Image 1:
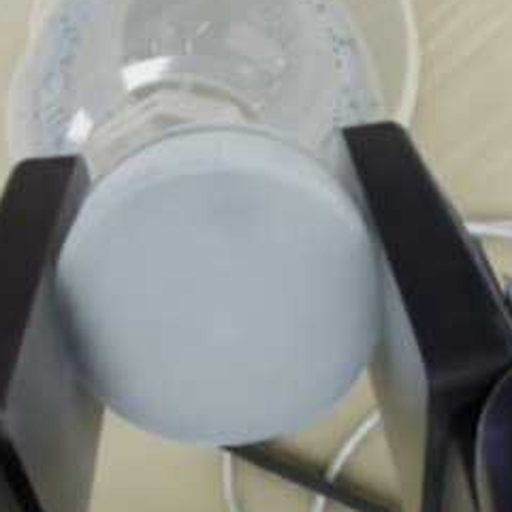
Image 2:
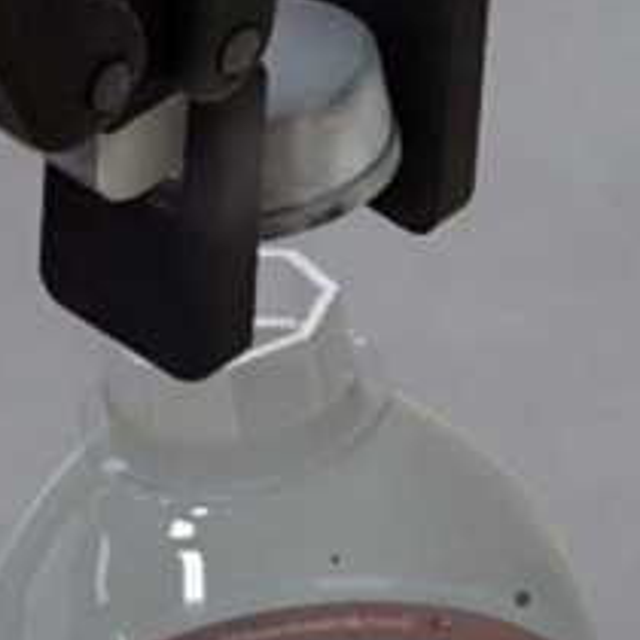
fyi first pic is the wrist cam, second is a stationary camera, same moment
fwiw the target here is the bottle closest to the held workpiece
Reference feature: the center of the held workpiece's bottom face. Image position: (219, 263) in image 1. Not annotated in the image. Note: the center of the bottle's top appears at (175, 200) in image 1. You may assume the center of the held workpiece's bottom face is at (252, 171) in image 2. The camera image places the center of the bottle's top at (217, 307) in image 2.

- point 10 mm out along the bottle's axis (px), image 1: (168, 229)
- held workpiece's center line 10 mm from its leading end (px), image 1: (218, 306)
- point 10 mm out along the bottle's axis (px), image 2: (202, 218)
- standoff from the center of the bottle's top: 14 mm
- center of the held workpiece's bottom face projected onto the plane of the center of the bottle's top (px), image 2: (273, 291)
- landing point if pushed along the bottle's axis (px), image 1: (221, 220)
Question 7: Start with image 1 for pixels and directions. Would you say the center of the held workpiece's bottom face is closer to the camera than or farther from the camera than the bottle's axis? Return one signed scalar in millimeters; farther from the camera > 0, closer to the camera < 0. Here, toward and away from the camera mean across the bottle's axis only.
+2
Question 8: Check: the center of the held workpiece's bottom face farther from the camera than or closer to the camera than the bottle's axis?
farther
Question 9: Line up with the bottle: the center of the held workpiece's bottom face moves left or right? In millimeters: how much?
5 mm left
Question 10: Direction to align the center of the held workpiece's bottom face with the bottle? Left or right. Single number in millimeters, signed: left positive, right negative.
+5
